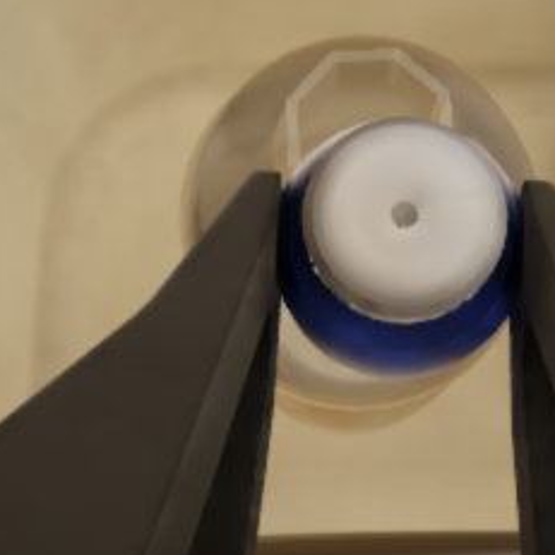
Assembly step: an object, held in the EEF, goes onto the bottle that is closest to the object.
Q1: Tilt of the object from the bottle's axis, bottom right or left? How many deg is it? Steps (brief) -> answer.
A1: Bottom at (395, 261)
30 mm back along its center line: (404, 214)
If it were straight, that would be at (413, 204)
The difference has a component of 9.1 px left
At about 11.26 px/mm, that's 9.1 / 11.26 = 0.8 mm
Its back end leans asin(0.8 / 30) = 2° that way, so its bottom points right
=> right, 2 deg

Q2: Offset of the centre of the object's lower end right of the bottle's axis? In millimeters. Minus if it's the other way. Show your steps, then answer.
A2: Bottom at (395, 261), bottle at (369, 128)
Gap along the axis ≈ 5.1 mm
Pushed straight on, it lands at (393, 268)
Its miss has a component of 21.8 px right
Scale that way ≈ 8.5 px/mm
Offset = 21.8 / 8.5 = 2.6 mm
=> +2.6

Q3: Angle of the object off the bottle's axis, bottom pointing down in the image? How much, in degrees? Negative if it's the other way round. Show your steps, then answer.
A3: Bottom at (395, 261)
30 mm back along its center line: (404, 214)
If it were straight, that would be at (413, 204)
The difference has a component of 9.9 px down in the image
At about 11.0 px/mm, that's 9.9 / 11.0 = 0.9 mm
Its back end leans asin(0.9 / 30) = 2° that way, so its bottom points up in the image
=> -2

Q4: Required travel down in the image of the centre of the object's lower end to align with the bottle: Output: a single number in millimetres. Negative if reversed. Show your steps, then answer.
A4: Bottom at (395, 261), bottle at (369, 128)
Gap along the axis ≈ 5.1 mm
Pushed straight on, it lands at (393, 268)
Its miss has a component of 140.5 px down in the image
Scale that way ≈ 8.28 px/mm
Offset = 140.5 / 8.28 = 17.0 mm
=> -17.0

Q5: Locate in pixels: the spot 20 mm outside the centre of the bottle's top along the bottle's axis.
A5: (375, 75)

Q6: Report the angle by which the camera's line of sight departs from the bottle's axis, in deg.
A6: 16 deg

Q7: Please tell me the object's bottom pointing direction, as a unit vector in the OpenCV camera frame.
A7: [0.05, 0.18, 0.98]
